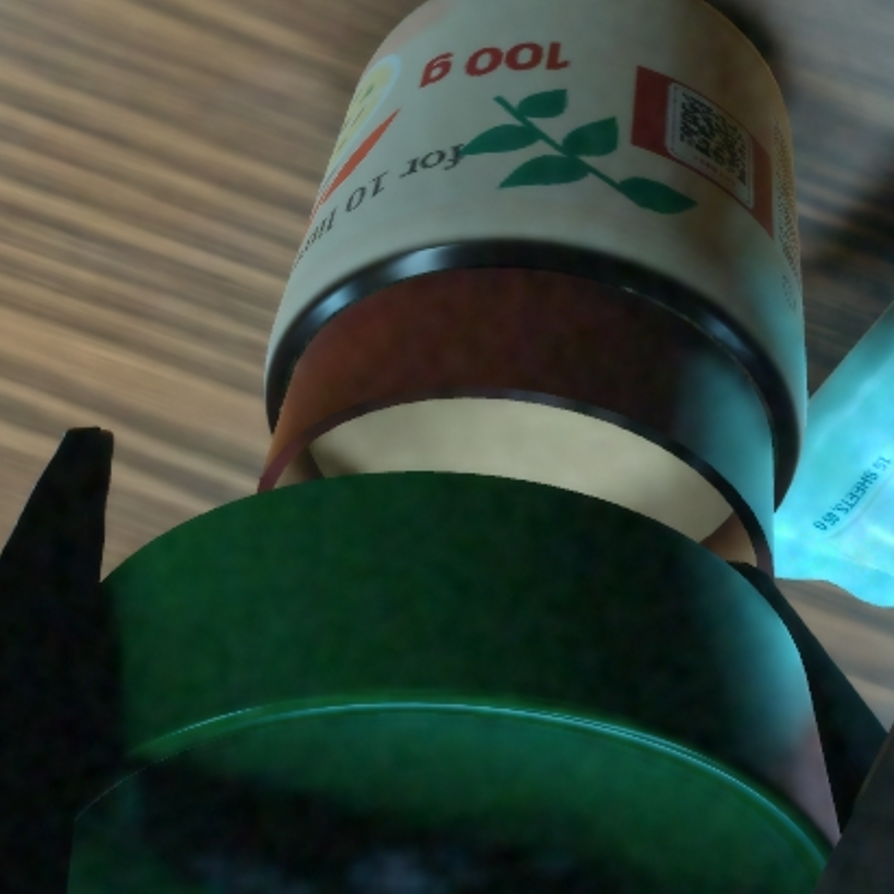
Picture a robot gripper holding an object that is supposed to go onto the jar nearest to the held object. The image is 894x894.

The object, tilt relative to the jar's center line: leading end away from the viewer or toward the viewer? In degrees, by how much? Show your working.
If it were straight, the object would be seen about 60° from end-on
It's seen about 54° from end-on
Its back end leans 60 - 54 = 6° toward the viewer, so its leading end points away from the viewer
Answer: 6° away

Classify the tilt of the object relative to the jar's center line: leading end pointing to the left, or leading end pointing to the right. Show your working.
Leading end at [423, 735]
10 mm back along its center line: [423, 834]
If it were straight, that would be at [405, 837]
The difference has a component of 17.3 px to the right
At about 11.8 px/mm, that's 17.3 / 11.8 = 1.5 mm
Its back end leans asin(1.5 / 10) = 9° that way, so its leading end points to the left
Answer: Left

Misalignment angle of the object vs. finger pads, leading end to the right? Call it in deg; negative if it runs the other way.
3

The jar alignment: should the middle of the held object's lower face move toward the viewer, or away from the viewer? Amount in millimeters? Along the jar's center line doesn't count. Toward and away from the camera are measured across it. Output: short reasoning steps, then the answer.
Leading end at [423, 735], jar at [502, 568]
Gap along the axis ≈ 33.1 mm
Pushed straight on, it lands at [471, 463]
Its miss has a component of 98.0 px toward the viewer
Scale that way ≈ 5.74 px/mm
Offset = 98.0 / 5.74 = 17.1 mm
Answer: 17.1 mm away

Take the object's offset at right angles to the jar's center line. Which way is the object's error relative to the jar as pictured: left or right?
Left

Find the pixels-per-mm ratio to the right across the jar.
8.9

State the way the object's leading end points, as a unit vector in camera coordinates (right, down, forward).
[0.06, -0.65, 0.76]
